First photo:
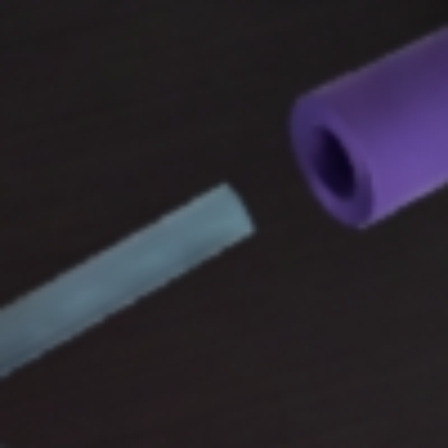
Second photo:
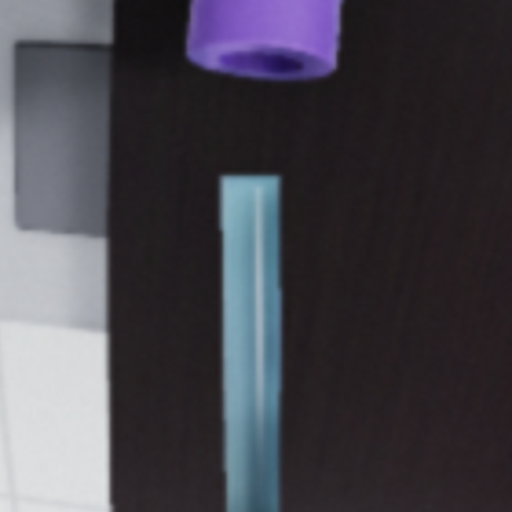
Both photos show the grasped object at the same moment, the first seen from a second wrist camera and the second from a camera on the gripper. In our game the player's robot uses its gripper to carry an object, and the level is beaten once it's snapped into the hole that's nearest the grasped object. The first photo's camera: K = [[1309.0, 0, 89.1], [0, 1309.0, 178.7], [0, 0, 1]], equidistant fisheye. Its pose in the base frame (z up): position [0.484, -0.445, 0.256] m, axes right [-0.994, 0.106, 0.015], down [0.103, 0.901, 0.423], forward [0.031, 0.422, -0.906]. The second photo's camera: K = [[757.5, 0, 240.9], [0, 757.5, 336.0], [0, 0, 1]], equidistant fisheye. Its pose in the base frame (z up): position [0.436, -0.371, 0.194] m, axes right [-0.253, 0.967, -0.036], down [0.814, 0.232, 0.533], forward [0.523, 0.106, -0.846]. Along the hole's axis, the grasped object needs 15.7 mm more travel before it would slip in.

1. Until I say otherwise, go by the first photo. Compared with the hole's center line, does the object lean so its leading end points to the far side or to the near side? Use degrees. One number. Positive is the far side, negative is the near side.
-6
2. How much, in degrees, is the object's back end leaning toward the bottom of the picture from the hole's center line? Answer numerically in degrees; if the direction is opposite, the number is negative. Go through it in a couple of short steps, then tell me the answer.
Leading end at [236, 208]
30 mm back along its center line: [44, 318]
If it were straight, that would be at [42, 305]
The difference has a component of 13.0 px toward the bottom of the picture
At about 7.68 px/mm, that's 13.0 / 7.68 = 1.7 mm
Its back end leans asin(1.7 / 30) = 3° that way, so its leading end points toward the top of the picture
Answer: 3
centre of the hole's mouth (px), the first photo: [330, 162]
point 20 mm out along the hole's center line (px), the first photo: [211, 222]
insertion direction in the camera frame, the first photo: [0.87, -0.41, 0.29]
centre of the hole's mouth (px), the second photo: [260, 62]
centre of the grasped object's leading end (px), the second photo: [250, 176]
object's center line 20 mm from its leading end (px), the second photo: [251, 323]
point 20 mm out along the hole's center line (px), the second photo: [247, 208]
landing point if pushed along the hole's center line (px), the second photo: [261, 63]
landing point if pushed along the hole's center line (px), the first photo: [329, 162]
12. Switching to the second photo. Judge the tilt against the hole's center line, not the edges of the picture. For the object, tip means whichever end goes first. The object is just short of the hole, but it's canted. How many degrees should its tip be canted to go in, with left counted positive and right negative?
-6°
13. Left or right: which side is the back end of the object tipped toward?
Right
